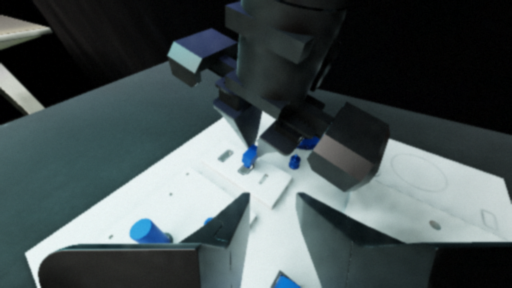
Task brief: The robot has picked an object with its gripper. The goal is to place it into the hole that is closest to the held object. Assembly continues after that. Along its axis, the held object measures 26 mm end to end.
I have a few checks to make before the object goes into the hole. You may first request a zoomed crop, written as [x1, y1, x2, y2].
[200, 110, 300, 210]
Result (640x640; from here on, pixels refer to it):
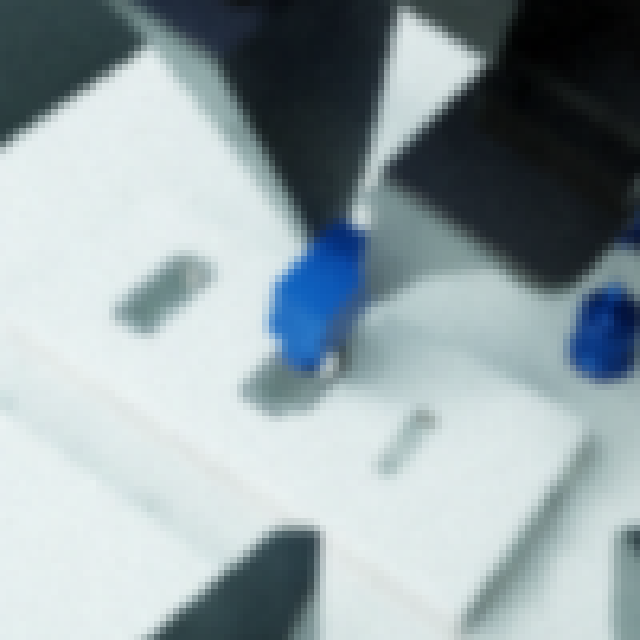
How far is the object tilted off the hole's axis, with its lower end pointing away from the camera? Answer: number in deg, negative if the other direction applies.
8.6
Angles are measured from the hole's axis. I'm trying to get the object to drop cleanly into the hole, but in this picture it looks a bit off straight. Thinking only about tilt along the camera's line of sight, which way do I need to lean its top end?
Away from the camera
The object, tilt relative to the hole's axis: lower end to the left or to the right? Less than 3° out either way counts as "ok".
Left
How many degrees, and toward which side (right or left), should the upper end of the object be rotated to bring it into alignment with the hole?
6.8° to the left
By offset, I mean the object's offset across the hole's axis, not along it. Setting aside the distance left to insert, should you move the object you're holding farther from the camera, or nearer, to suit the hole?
Nearer
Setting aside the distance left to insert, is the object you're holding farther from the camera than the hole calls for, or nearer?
Farther
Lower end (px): [319, 340]
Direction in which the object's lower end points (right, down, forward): [-0.12, 0.61, 0.79]
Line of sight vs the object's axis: 31.7°
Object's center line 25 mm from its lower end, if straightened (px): [315, 255]
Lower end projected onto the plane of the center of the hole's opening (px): [320, 354]
